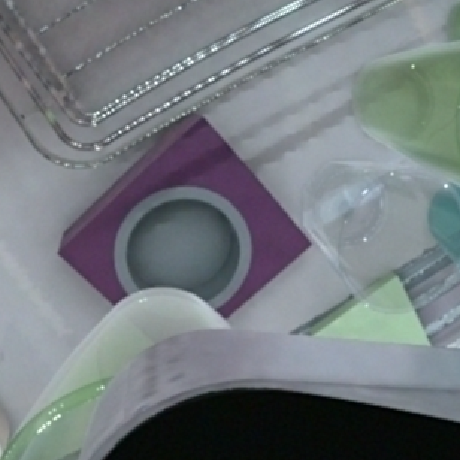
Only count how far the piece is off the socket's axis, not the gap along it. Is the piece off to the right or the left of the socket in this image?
The left

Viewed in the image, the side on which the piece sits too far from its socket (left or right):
Left

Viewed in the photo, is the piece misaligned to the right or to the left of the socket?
Left

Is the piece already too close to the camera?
No

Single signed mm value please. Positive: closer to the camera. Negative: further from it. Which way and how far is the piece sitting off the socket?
-13.1

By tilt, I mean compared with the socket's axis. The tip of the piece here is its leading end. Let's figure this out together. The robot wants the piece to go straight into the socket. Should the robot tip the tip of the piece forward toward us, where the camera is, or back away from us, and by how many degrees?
Forward toward us, 11 degrees.

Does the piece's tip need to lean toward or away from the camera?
It needs to lean toward the camera.
